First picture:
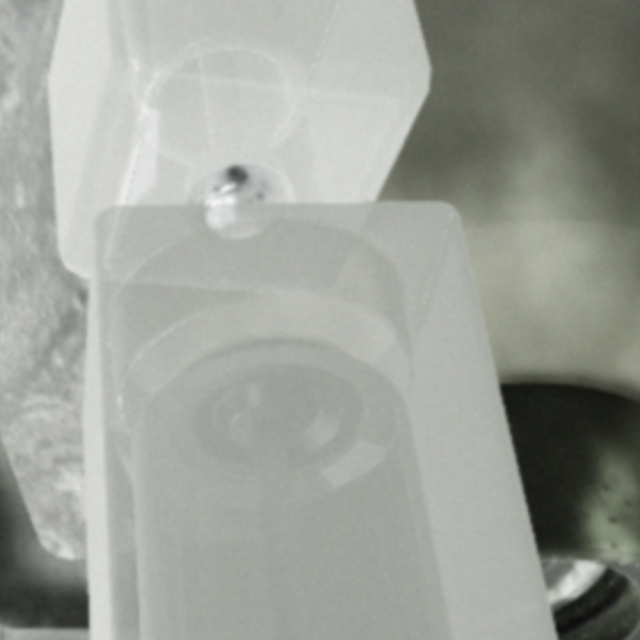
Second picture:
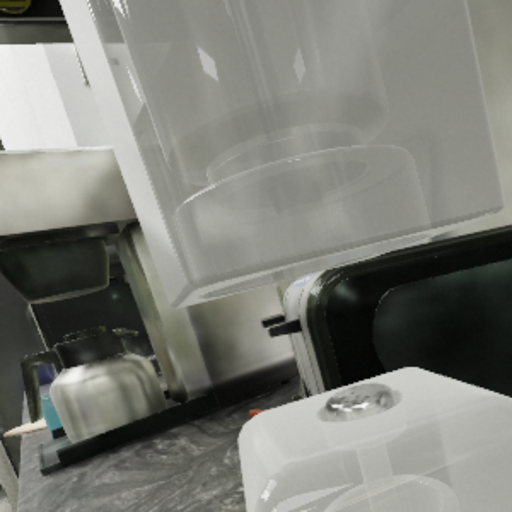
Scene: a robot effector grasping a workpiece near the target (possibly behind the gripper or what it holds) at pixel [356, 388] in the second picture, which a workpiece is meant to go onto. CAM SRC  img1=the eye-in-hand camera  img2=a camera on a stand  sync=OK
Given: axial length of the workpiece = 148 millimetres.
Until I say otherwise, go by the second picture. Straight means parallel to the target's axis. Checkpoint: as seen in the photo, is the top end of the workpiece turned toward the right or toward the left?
left
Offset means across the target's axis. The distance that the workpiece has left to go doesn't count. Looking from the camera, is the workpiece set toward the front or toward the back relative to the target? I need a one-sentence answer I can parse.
It is set toward the back.
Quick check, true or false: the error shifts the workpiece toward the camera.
False
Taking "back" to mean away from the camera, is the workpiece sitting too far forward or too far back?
too far back
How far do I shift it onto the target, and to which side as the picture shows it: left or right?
2 mm to the right
